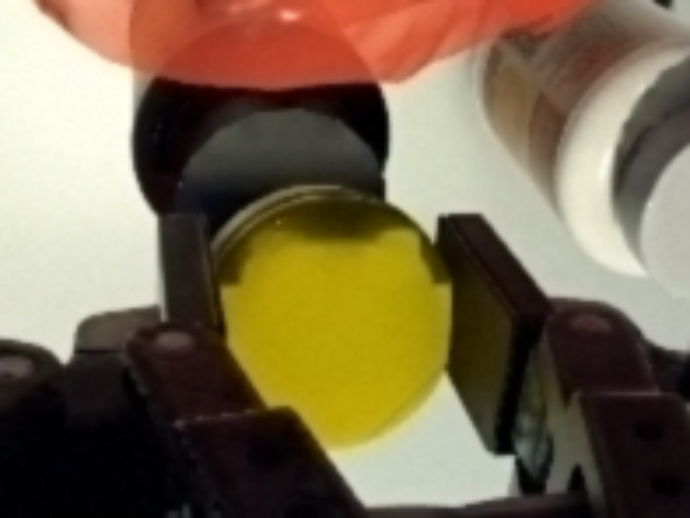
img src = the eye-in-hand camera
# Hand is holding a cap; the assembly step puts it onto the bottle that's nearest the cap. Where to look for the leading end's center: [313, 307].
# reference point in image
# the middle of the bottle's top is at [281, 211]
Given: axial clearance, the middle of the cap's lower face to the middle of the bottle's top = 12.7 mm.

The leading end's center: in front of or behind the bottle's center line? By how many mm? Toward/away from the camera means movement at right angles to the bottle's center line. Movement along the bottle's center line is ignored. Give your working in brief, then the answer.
Leading end at [313, 307], bottle at [281, 211]
Gap along the axis ≈ 12.7 mm
Pushed straight on, it lands at [302, 269]
Its miss has a component of 61.7 px away from the viewer
Scale that way ≈ 5.17 px/mm
Offset = 61.7 / 5.17 = 11.9 mm
So: behind, 11.9 mm
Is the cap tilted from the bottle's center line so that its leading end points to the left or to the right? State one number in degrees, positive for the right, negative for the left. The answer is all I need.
-7
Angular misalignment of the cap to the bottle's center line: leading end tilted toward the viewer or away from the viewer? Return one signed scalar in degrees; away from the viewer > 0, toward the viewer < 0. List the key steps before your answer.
If it were straight, the cap would be seen about 33° from end-on
It's seen about 16° from end-on
Its tail end leans 33 - 16 = 17° toward the viewer, so its leading end points away from the viewer
So: 17
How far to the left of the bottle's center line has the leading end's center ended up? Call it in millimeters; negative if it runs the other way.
-0.5
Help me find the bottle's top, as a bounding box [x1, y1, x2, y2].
[173, 109, 387, 303]
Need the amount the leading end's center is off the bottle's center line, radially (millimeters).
11.9 mm
